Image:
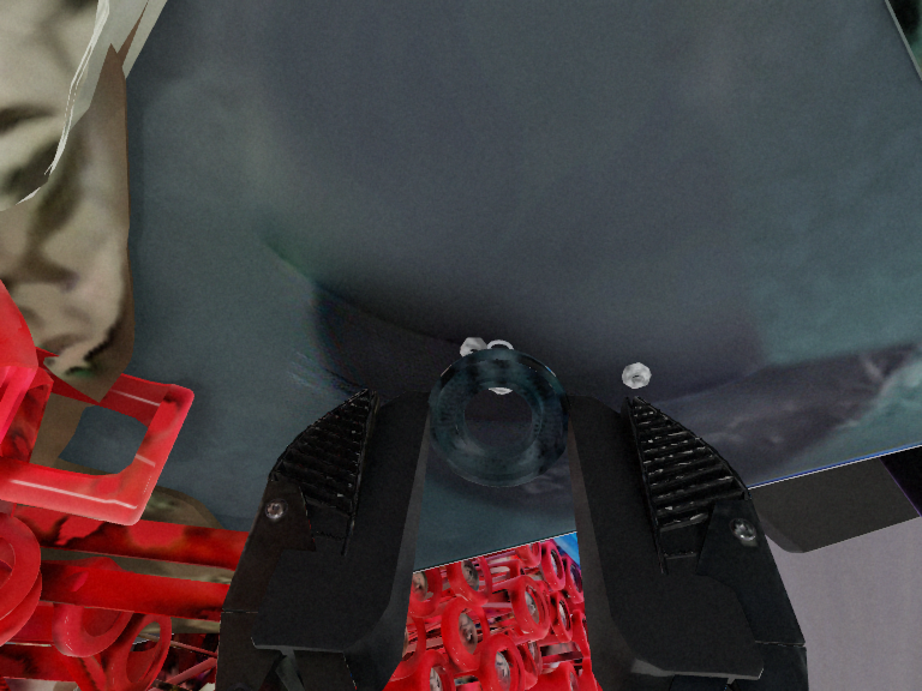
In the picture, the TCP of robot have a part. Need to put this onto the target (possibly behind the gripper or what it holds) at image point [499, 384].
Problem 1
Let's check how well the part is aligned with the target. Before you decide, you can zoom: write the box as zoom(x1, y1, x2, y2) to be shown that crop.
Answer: zoom(410, 310, 650, 550)
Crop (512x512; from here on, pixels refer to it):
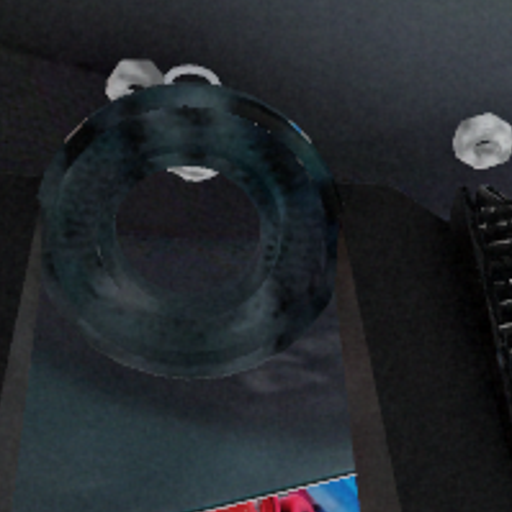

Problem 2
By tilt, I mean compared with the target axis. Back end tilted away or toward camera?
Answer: toward

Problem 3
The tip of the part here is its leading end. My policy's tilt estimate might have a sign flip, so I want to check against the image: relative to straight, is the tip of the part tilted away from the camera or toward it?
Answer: The tip is tilted away from the camera.

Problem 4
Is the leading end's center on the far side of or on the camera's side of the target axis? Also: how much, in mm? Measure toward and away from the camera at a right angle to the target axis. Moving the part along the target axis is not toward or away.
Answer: Camera's side, 0.3 mm

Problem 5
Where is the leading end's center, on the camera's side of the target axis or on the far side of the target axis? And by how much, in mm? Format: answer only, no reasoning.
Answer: Camera's side, 0.3 mm

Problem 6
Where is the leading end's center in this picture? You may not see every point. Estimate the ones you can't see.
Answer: [187, 225]

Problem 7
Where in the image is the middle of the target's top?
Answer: [190, 160]

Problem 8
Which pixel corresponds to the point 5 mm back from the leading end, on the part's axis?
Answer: [187, 237]

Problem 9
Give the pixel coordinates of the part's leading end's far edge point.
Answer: [185, 361]

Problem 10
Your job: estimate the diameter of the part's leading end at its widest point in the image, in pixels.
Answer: 299 px

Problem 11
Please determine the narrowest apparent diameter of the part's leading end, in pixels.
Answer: 277 px

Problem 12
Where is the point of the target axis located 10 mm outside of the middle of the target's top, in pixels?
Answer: [190, 203]

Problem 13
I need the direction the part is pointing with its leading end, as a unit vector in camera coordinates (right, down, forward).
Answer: [0.09, -0.23, 0.97]

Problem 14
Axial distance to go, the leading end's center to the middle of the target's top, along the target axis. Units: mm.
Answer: 15.1 mm

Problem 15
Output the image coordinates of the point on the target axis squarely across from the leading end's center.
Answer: [190, 226]

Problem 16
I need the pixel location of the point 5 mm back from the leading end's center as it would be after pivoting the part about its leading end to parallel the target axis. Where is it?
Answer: [187, 249]

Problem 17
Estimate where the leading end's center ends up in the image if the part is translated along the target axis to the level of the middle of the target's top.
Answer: [188, 159]
